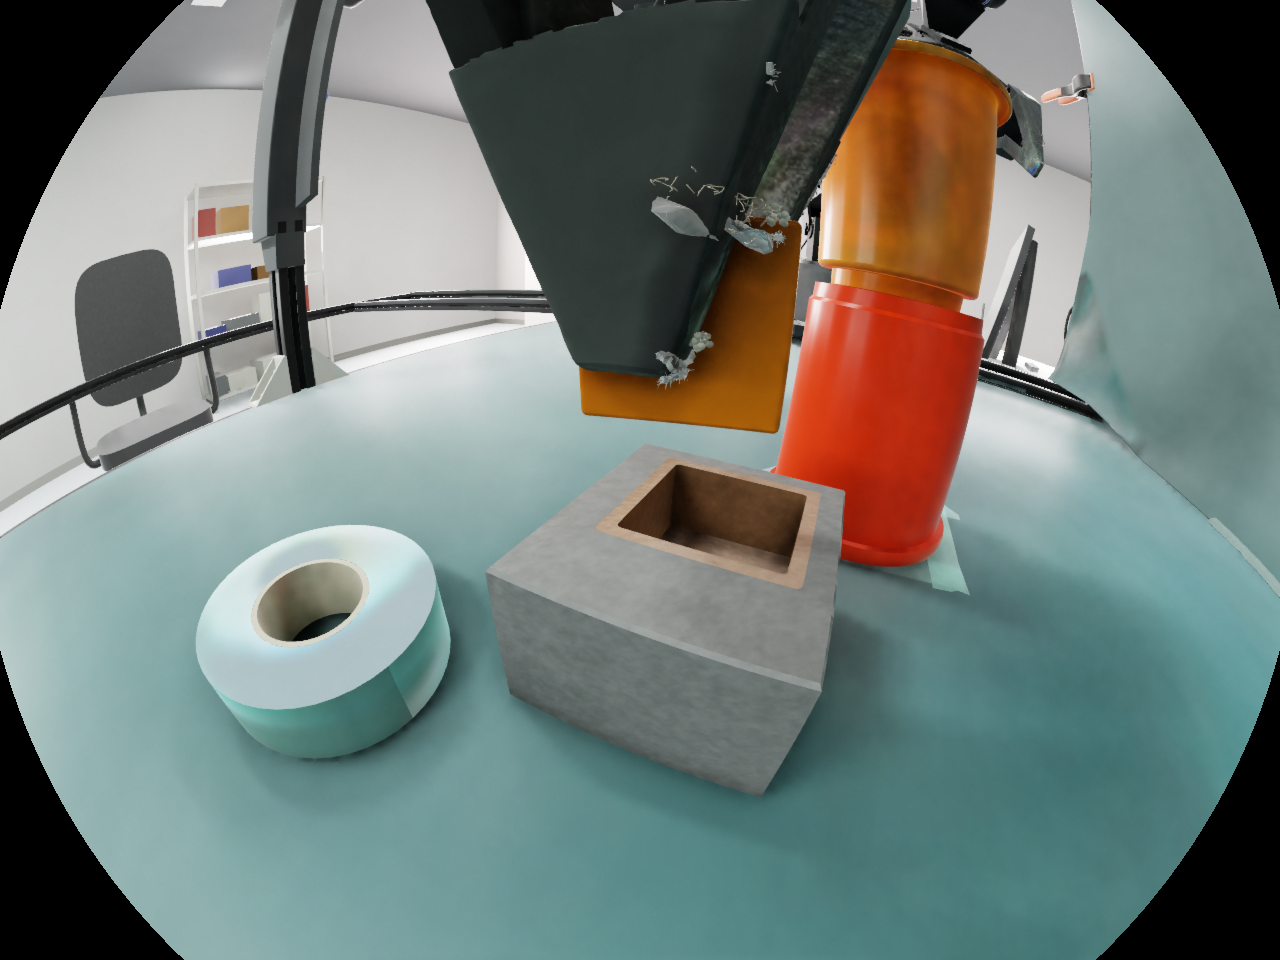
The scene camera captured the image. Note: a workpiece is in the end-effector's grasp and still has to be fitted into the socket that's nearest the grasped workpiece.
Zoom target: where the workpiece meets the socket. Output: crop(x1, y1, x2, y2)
crop(370, 220, 850, 700)
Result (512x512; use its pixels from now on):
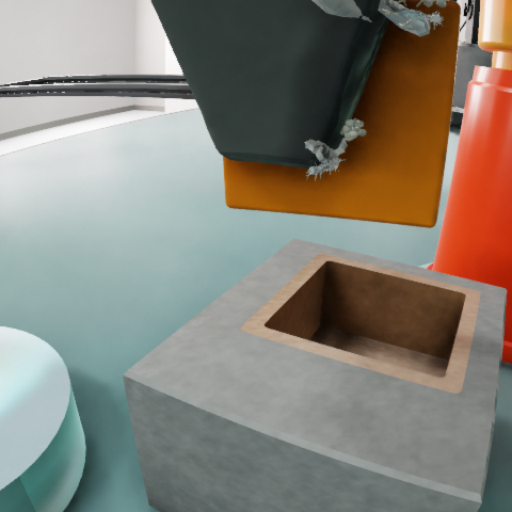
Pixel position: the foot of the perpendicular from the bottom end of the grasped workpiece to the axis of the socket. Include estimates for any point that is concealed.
[395, 178]
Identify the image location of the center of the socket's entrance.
[376, 308]
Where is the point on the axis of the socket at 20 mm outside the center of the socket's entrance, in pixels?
[393, 190]
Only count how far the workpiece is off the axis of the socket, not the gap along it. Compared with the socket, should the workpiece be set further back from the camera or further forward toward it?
Further back
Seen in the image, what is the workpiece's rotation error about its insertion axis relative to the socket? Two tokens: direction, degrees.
anticlockwise 13
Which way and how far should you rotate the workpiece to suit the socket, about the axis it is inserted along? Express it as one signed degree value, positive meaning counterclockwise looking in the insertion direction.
-13°
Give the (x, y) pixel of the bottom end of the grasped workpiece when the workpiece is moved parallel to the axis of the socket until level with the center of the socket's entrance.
[326, 320]
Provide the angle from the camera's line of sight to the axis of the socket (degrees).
61
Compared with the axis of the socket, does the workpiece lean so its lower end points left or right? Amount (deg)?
2° right
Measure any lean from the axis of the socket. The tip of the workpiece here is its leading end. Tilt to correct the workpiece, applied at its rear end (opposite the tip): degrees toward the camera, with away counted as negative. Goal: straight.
-6°
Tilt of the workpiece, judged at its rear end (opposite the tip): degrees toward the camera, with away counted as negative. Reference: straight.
6°
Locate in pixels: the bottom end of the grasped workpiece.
[340, 181]
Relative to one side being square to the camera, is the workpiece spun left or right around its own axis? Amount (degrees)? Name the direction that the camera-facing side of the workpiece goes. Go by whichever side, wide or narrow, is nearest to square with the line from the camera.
6° left
